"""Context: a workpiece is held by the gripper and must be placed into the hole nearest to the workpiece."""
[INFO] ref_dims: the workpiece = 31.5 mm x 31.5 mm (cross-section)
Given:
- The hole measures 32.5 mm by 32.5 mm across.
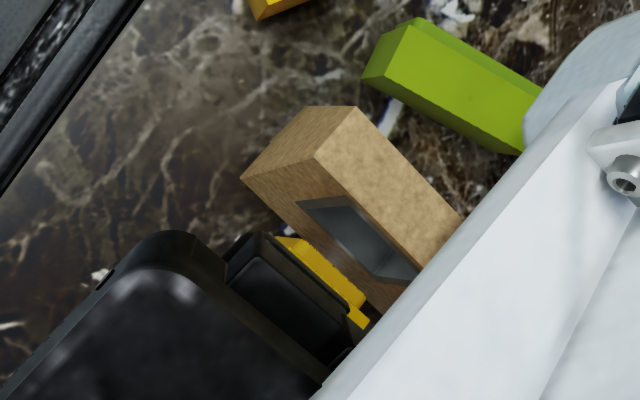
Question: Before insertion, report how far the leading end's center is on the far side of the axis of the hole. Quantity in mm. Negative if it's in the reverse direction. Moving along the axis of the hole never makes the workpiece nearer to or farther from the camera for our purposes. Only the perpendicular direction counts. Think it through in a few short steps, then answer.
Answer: Leading end at [319, 266], hole at [363, 243]
Gap along the axis ≈ 14.3 mm
Pushed straight in, it lands at [349, 229]
Its miss has a component of 2.4 px toward the camera
Scale that way ≈ 0.94 px/mm
Offset = 2.4 / 0.94 = 2.6 mm
Answer: -2.6
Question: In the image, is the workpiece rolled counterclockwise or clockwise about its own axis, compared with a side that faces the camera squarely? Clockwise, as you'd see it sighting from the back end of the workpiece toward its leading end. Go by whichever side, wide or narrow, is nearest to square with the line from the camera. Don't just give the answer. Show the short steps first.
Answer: Across its leading end, its midline runs from [287, 236] to [350, 294]
Square to the camera, that would run from [284, 237] to [355, 294]
So it's rolled about 21° clockwise
Answer: Clockwise
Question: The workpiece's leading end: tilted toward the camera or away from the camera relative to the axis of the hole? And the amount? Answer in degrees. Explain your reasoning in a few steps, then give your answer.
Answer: Leading end at [319, 266]
10 mm back along its center line: [298, 293]
If it were straight, that would be at [298, 292]
The difference has a component of 0.1 px away from the camera
At about 0.55 px/mm, that's 0.1 / 0.55 = 0.2 mm
Its back end leans asin(0.2 / 10) = 1° that way, so its leading end points toward the camera
Answer: Toward, 1°
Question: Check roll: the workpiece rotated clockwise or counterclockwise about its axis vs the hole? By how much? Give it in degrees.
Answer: Clockwise, 1°
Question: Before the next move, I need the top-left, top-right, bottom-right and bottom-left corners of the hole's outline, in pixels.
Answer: [306, 209], [349, 205], [426, 282], [374, 275]
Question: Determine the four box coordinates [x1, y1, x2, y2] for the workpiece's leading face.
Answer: [272, 235, 371, 300]
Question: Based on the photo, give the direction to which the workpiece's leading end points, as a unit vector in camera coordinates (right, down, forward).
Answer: [0.61, -0.74, 0.28]
